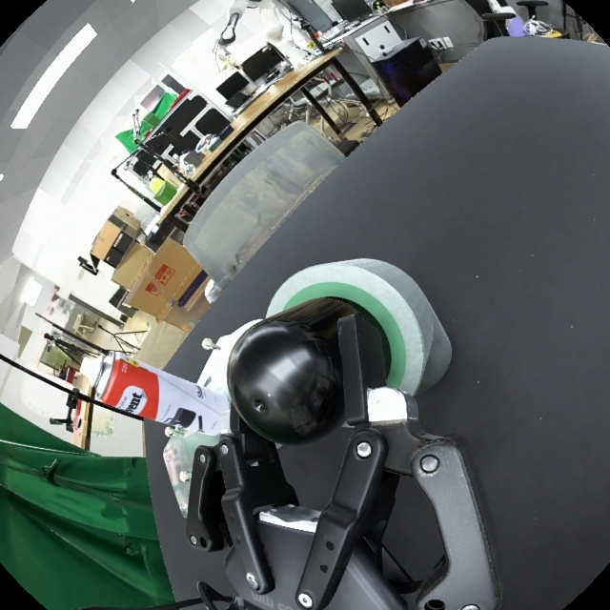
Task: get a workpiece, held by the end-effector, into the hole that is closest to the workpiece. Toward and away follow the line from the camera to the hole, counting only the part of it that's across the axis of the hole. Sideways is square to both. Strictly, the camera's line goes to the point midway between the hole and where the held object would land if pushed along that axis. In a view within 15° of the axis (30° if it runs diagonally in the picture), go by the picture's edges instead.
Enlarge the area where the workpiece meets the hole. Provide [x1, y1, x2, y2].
[190, 200, 440, 450]
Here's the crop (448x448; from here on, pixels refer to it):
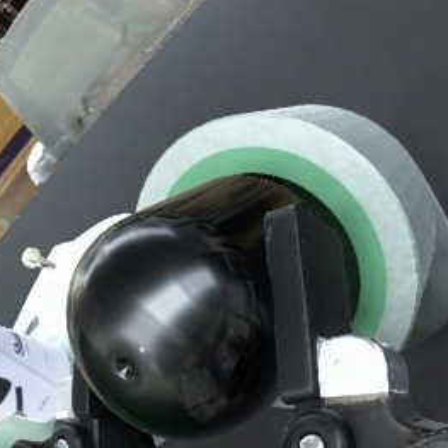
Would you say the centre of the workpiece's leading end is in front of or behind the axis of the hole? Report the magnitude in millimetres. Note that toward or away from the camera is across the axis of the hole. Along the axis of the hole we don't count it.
0.7 mm behind
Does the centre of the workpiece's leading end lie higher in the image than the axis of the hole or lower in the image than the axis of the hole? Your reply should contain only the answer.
higher
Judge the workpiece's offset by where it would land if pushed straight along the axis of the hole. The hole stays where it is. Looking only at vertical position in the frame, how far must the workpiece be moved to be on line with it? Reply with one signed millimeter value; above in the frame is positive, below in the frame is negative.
-3.1 mm
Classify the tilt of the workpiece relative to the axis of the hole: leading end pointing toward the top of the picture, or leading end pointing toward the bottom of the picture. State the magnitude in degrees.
1.0° up
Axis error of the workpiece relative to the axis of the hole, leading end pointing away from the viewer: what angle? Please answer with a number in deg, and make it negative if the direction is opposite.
0.7
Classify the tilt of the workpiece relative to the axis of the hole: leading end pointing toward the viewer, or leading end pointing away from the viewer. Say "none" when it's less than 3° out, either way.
none
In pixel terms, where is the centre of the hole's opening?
[258, 276]
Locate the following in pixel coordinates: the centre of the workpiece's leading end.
[245, 272]
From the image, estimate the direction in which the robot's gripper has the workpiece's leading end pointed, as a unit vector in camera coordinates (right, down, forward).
[0.49, -0.20, 0.85]
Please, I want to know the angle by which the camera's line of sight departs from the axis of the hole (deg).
32.6
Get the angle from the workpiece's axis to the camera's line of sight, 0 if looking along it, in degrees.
32.9
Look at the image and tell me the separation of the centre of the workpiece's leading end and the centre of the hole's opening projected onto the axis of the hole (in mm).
3.0
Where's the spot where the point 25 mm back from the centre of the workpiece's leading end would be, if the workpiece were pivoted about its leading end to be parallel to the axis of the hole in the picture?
[197, 308]
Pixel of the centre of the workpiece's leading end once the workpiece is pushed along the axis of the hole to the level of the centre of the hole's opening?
[249, 268]
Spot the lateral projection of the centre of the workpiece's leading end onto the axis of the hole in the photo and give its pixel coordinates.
[254, 279]
